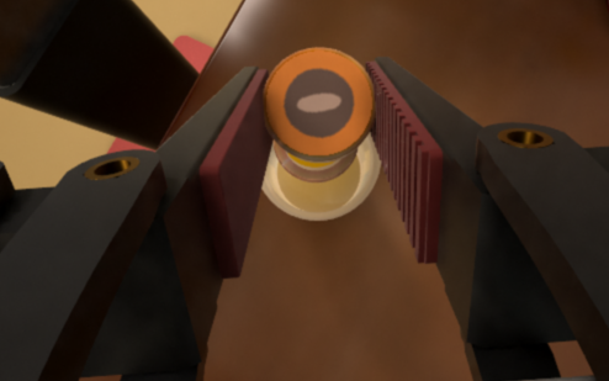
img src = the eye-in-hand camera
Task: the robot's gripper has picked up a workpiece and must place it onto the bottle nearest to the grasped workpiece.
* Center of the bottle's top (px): [315, 137]
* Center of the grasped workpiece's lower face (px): [320, 110]
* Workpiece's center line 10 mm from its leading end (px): [319, 105]
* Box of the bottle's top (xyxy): [273, 96, 357, 179]
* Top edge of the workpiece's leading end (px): [320, 59]
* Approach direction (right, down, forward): [-0.01, 0.18, 0.98]
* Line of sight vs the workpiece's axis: 9°
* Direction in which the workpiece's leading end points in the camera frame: [0.00, 0.09, 1.00]

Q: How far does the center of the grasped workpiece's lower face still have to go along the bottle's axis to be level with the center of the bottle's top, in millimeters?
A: Can't tell exactly from nearly end-on: roughly 25 to 41 mm. A side view would settle it.
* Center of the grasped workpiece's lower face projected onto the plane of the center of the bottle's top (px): [320, 131]

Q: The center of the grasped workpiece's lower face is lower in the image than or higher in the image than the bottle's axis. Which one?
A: Higher

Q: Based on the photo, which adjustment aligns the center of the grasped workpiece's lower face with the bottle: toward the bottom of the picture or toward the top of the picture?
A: Down

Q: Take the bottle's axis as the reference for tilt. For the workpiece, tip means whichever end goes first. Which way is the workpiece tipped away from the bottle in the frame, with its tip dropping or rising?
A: rising

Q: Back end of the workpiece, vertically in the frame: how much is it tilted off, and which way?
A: 5°, down

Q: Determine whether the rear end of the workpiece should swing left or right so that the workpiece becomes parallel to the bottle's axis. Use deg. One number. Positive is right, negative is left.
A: 1
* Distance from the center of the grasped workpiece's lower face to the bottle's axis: 2.9 mm
